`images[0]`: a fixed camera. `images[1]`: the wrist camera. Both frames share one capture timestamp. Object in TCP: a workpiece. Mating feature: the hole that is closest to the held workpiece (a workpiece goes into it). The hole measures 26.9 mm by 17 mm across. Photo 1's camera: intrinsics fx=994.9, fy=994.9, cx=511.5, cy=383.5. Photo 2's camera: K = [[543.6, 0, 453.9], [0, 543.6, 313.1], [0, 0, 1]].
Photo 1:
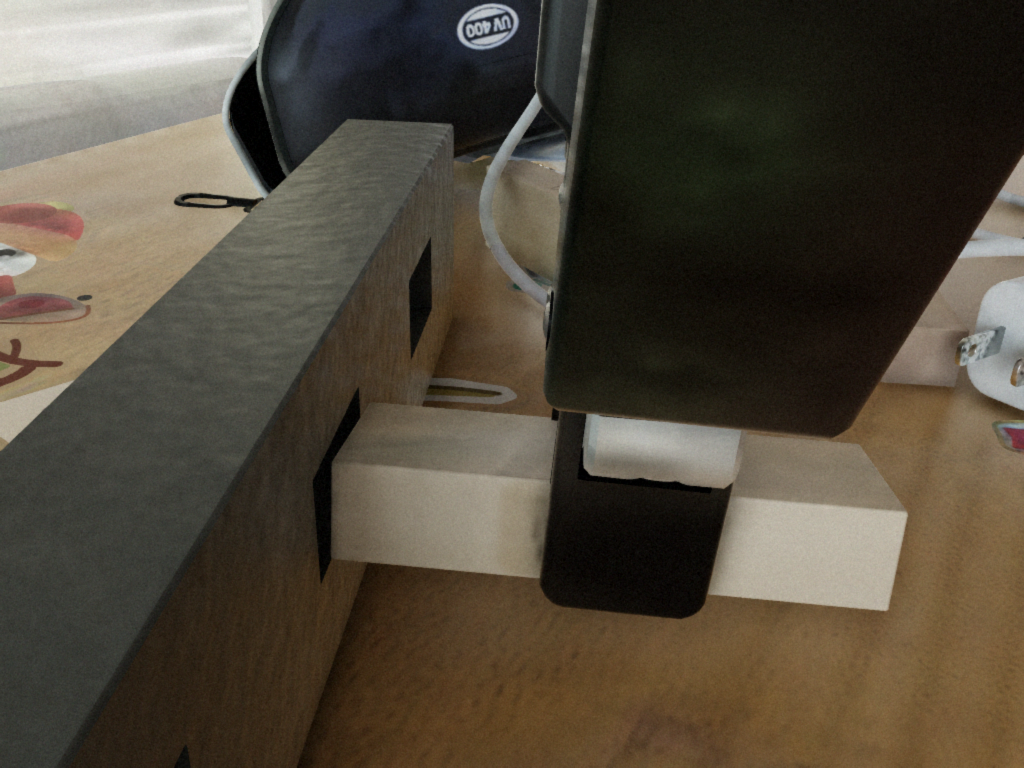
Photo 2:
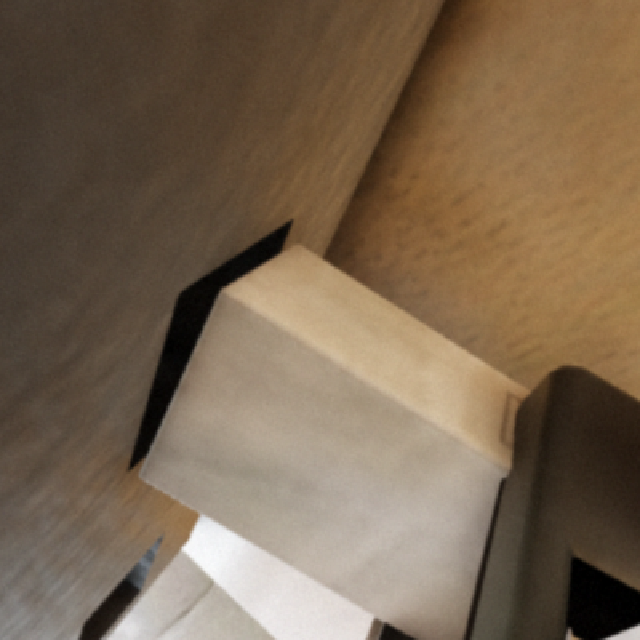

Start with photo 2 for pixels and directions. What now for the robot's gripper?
Twist the workpiece 9° anticlockwise, as seen from its back end. Then guide it straight in.
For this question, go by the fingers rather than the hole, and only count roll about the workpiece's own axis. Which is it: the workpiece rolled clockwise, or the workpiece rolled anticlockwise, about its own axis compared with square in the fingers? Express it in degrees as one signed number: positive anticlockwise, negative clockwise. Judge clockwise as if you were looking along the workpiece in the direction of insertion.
-11
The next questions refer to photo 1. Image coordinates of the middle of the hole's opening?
[340, 479]
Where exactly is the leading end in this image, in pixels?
[351, 475]
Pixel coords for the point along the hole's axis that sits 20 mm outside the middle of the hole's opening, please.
[478, 489]
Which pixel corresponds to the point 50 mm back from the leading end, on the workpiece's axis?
[698, 506]
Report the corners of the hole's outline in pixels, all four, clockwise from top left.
[358, 385], [363, 479], [320, 585], [312, 480]
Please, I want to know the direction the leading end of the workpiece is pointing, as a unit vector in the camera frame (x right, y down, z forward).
[-1.00, -0.08, 0.05]
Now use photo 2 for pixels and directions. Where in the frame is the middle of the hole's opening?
[210, 346]
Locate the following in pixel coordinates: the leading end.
[218, 356]
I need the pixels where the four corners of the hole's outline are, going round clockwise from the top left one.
[178, 292], [294, 217], [228, 378], [126, 473]
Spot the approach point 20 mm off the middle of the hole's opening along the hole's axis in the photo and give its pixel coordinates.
[373, 452]
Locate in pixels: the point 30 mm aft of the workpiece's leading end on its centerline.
[466, 508]
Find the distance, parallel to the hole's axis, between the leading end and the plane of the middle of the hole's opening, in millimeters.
1.5 mm
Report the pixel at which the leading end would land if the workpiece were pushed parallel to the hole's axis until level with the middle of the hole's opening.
[206, 348]
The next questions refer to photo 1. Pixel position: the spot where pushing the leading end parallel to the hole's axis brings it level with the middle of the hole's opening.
[341, 474]
